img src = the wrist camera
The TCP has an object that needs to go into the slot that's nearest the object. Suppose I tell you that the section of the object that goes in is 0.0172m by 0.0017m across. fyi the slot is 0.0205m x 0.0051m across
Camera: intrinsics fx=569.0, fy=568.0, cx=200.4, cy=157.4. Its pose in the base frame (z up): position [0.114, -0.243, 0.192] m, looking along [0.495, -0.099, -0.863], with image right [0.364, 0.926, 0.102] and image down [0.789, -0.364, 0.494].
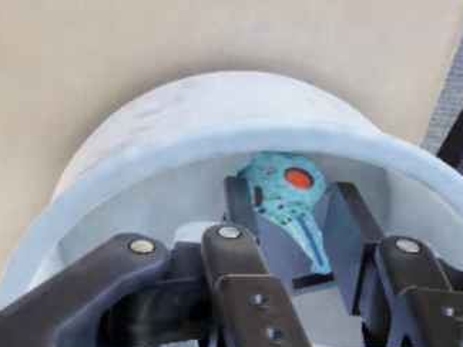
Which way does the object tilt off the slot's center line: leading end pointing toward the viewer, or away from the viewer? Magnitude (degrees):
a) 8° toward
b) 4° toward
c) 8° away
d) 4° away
d
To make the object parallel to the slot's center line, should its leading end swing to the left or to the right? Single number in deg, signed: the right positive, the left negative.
-7
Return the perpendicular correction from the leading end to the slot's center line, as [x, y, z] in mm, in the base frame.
[0.0, -2.3, -0.1]
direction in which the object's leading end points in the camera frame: [0.46, 0.71, 0.53]
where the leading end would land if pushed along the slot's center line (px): (329, 275)
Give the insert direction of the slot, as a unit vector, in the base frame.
[1.00, 0.00, 0.00]
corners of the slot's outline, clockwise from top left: (291, 279), (351, 264), (354, 275), (293, 290)
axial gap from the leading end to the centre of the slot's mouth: 1 mm
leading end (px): (328, 272)
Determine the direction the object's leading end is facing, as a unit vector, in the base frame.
[0.99, 0.12, -0.06]
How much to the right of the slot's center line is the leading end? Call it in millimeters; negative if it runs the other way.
2
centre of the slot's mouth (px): (322, 277)
